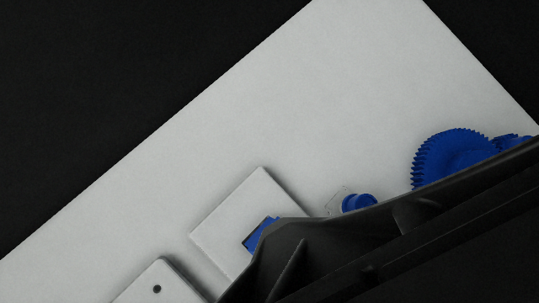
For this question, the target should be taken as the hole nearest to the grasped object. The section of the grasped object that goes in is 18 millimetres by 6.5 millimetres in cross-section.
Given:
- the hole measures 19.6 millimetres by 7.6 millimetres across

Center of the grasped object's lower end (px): (261,234)
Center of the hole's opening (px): (260,234)
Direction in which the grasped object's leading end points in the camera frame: [-0.39, -0.03, 0.92]
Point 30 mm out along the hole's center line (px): (273,238)
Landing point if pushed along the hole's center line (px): (259,233)
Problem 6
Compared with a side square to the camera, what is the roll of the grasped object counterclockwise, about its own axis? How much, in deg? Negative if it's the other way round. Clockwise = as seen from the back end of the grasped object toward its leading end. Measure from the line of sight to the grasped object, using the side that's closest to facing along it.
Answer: -11
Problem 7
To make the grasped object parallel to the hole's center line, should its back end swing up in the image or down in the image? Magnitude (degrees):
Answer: Can't tell exactly from this view: probably between 22° up and 12° down. A closer look or another angle would help.
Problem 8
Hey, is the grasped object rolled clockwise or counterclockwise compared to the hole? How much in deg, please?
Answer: Counterclockwise, 1°
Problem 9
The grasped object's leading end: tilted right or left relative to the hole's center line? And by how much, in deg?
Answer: Can't tell exactly from this view: somewhere between 18° left and 16° right. A closer look or another angle would help.
